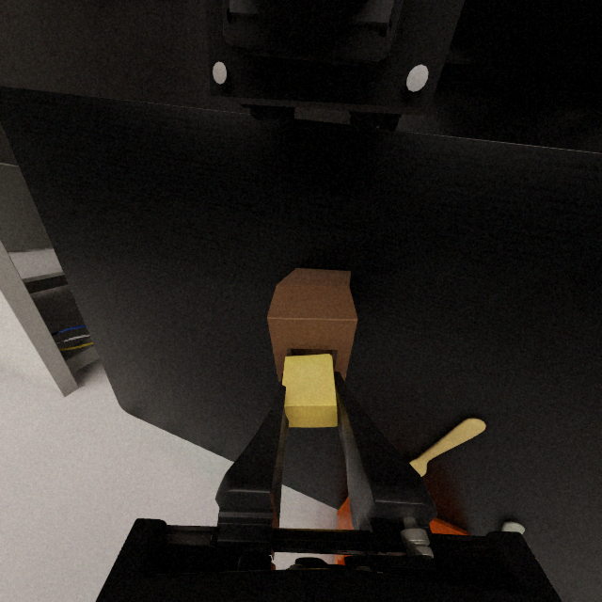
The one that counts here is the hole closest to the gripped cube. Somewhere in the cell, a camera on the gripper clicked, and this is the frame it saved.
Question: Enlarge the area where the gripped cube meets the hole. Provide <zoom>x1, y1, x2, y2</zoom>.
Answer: <zoom>280, 330, 400, 450</zoom>
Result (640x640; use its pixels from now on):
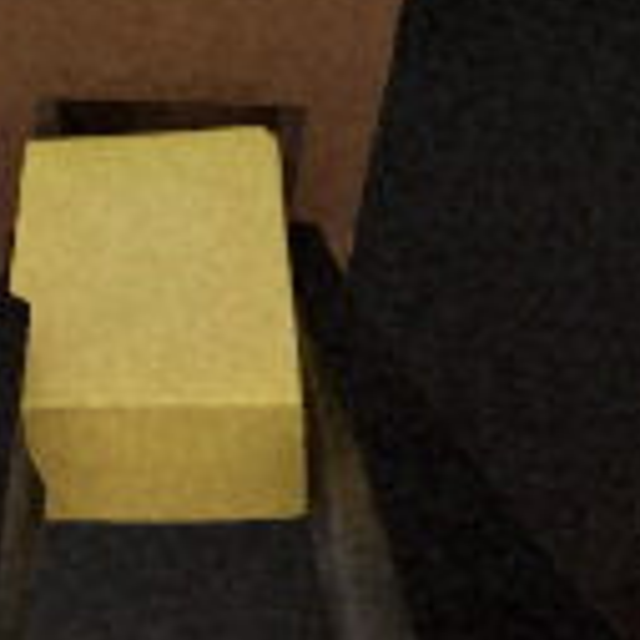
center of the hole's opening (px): (166, 182)
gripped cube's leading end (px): (162, 202)
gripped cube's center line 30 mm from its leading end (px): (165, 421)
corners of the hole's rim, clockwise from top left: (30, 97), (307, 105), (285, 256), (47, 247)
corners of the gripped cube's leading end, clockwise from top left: (23, 138), (276, 121), (286, 258), (66, 270)
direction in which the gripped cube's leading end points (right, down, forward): [0.03, -0.62, 0.79]
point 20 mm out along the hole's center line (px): (164, 311)
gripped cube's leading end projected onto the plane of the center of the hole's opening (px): (163, 175)
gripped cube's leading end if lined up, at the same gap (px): (166, 208)
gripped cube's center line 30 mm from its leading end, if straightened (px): (157, 420)

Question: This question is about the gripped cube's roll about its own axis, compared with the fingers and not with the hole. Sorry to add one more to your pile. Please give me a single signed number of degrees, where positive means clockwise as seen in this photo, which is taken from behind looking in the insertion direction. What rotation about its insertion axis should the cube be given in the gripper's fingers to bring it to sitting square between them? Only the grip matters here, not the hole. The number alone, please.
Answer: 8

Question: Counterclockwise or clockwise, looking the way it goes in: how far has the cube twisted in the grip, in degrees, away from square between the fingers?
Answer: counterclockwise, 8 degrees

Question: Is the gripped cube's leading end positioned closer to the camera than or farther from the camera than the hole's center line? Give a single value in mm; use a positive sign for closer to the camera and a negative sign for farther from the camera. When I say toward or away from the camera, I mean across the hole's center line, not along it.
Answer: 2

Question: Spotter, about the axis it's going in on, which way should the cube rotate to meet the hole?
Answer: Clockwise

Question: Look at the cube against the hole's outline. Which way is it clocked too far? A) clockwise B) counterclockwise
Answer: B
